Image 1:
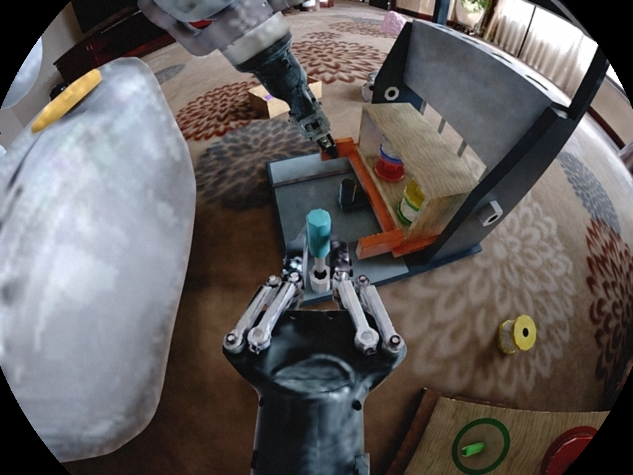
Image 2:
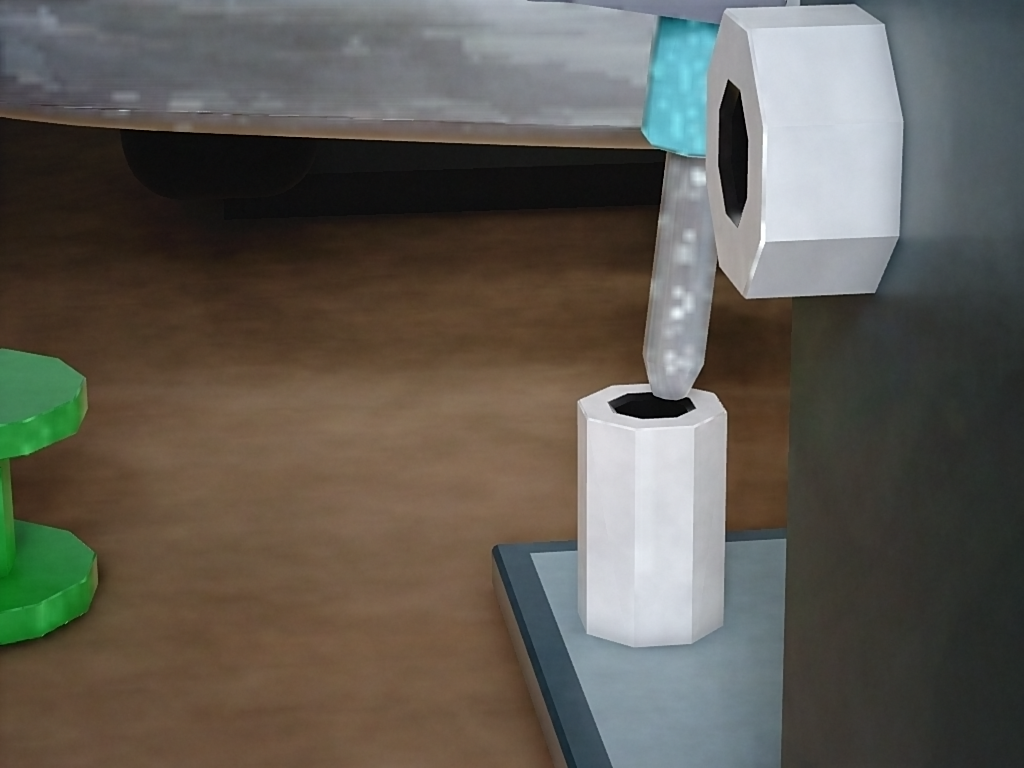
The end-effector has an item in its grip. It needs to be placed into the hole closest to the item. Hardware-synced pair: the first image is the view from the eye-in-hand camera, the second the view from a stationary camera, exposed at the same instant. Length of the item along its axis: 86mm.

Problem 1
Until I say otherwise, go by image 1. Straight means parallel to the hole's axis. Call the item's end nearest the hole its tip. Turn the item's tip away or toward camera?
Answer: away

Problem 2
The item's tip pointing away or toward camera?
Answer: toward

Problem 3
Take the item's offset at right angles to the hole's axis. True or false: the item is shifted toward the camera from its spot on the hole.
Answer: False
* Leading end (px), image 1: [320, 270]
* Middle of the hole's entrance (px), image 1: [320, 273]
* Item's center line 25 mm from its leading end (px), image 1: [319, 258]
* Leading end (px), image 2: [668, 395]
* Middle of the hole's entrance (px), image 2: [651, 405]
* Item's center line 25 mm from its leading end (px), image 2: [687, 241]
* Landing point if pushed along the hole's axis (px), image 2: [668, 405]
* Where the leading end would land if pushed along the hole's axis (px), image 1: [320, 271]
